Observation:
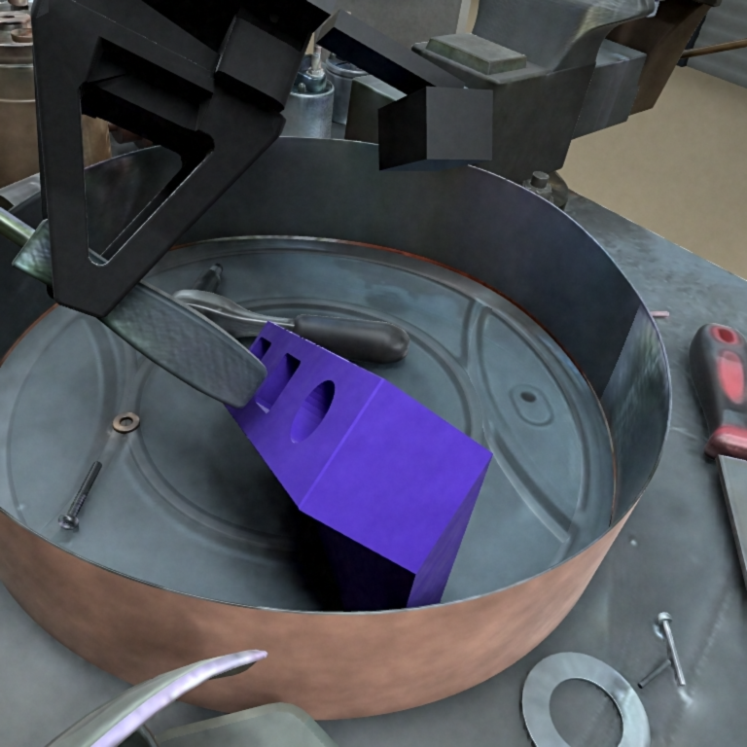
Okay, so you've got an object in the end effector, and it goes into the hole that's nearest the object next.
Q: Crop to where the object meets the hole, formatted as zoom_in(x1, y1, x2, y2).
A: zoom_in(70, 270, 340, 540)
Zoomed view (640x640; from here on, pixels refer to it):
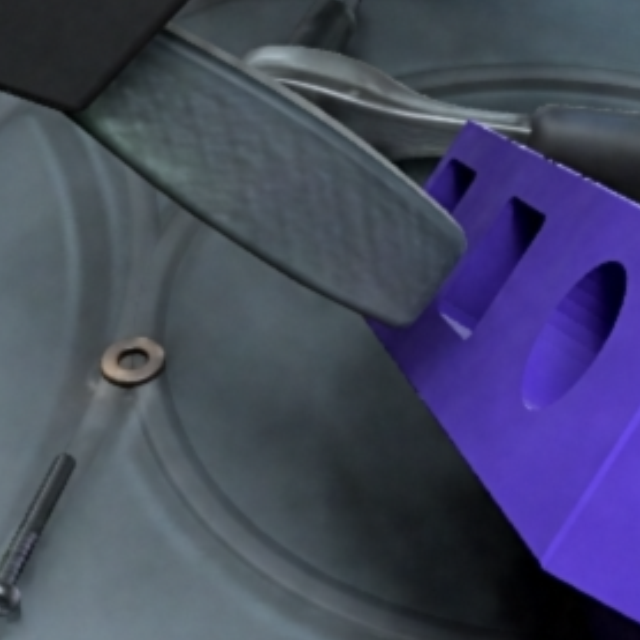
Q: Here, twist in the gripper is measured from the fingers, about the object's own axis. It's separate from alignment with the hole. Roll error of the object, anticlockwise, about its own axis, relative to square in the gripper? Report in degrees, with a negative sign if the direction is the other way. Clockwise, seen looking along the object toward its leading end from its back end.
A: -3
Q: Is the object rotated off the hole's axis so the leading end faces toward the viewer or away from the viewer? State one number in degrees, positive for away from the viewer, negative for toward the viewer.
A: 0
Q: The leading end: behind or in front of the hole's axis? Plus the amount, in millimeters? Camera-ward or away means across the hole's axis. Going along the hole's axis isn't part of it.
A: 4 mm in front
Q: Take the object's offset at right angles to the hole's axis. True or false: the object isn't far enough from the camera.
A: True
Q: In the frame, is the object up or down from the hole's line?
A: It's down from the line in the frame.
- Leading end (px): (436, 279)
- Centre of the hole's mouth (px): (490, 264)
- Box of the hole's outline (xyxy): [436, 194, 548, 341]
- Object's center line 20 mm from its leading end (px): (319, 202)
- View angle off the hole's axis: 73°
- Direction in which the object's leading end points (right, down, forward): [0.74, 0.54, 0.40]
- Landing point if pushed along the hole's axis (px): (474, 303)
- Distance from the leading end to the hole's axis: 7 mm
